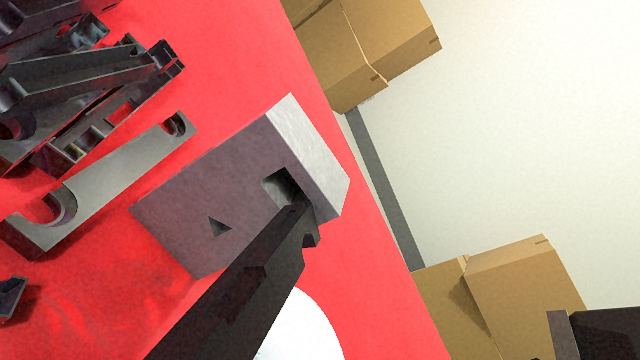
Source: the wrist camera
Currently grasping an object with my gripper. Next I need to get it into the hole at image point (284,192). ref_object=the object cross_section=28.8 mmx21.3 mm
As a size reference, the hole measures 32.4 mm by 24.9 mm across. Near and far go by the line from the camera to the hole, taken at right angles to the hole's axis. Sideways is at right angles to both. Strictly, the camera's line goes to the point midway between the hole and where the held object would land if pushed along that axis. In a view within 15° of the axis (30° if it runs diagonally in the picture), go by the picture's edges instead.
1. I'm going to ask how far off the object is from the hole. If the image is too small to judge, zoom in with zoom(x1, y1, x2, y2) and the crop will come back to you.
zoom(160, 80, 440, 360)
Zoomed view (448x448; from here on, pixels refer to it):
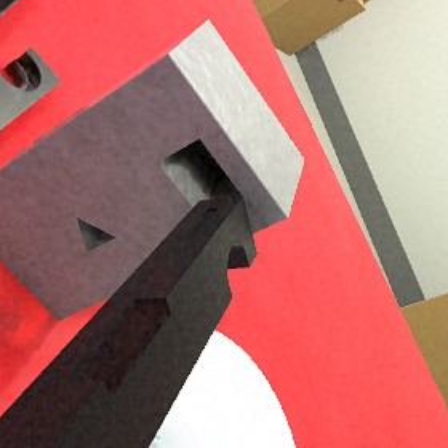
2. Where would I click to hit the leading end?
[228, 227]
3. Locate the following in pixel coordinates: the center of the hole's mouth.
[199, 179]
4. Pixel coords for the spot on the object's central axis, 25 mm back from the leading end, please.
[208, 254]
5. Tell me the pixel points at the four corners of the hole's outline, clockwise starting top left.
[157, 162], [199, 138], [242, 195], [200, 216]
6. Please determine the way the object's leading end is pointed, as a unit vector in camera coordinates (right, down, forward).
[0.28, -0.34, 0.90]
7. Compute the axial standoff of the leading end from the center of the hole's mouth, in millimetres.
4.8
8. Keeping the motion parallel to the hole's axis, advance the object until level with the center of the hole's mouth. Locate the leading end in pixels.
[231, 221]
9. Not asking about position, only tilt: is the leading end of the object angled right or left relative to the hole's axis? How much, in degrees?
7.1° right
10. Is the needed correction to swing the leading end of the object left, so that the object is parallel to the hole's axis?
Yes
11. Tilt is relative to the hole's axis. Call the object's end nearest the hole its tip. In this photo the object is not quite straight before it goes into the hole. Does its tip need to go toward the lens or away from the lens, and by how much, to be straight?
Toward the lens, 5.1°
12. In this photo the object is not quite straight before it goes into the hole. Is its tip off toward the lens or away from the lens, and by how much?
Away from the lens, 5.1°
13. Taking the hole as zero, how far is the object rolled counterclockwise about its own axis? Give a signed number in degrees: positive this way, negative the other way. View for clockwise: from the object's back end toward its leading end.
-19.5
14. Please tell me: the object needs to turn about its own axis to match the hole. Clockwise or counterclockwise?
Counterclockwise
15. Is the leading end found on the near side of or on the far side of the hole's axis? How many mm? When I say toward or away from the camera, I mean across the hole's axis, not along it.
13.0 mm to the far side
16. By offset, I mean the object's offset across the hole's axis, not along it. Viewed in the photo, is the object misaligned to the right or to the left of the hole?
Right
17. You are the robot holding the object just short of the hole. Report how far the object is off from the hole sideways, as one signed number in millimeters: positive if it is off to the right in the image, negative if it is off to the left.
+21.5 mm
